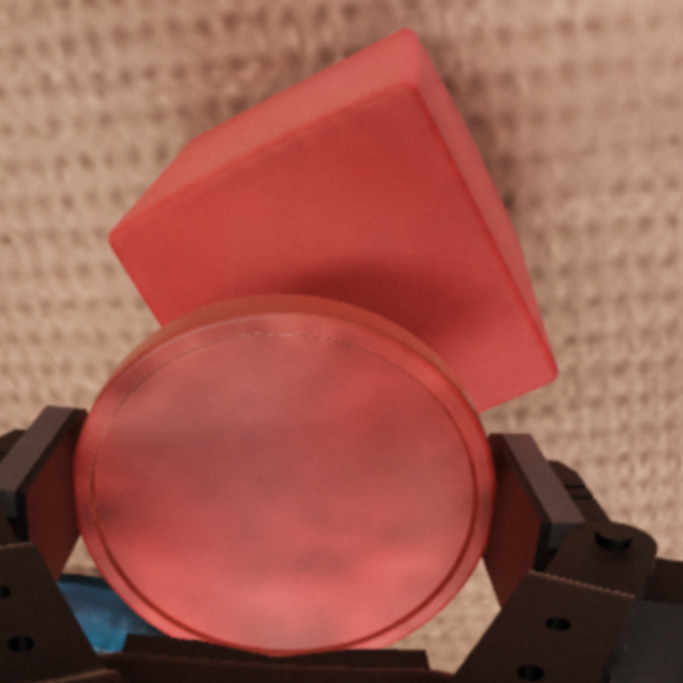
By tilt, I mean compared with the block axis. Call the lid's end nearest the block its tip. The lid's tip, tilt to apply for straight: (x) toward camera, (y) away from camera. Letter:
x
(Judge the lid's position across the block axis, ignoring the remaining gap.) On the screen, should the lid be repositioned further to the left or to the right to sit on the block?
It should be repositioned further to the right.
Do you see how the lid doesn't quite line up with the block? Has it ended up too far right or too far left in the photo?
It's ended up too far left.
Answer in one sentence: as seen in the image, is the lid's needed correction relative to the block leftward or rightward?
Its needed correction is rightward.
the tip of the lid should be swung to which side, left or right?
right
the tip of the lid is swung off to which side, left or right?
left
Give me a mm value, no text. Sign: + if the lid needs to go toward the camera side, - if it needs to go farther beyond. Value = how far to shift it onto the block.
15.0
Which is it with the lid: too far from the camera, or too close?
Too far from the camera, 15.0 mm.
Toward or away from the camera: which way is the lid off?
Away from the camera
